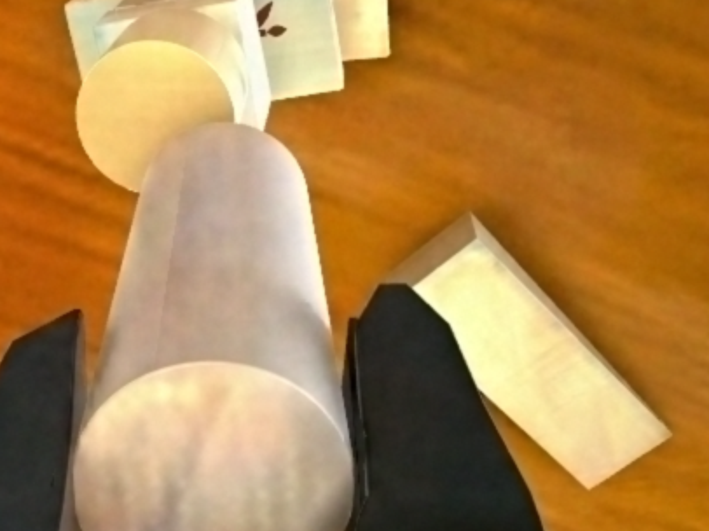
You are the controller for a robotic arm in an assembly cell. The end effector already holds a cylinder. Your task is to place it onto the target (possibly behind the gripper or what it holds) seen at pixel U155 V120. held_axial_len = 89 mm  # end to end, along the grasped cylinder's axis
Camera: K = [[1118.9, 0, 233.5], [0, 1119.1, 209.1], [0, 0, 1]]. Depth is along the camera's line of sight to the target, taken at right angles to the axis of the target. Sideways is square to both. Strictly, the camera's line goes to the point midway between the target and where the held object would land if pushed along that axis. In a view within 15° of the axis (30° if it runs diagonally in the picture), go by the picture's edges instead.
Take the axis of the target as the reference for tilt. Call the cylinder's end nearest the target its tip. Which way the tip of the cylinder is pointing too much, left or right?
It points too much to the left.
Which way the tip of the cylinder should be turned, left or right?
It should be turned to the right.
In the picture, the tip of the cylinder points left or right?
left
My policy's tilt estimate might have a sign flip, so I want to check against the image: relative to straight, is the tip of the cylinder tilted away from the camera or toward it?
The tip is tilted away from the camera.
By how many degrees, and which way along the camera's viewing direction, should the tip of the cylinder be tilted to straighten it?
2.8° toward the camera
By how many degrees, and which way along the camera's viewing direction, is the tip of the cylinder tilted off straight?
2.8° away from the camera
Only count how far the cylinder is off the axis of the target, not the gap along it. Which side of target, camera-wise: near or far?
Far.
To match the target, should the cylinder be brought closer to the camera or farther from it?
Closer
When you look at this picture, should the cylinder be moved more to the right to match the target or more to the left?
left
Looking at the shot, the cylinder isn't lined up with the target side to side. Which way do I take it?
Left
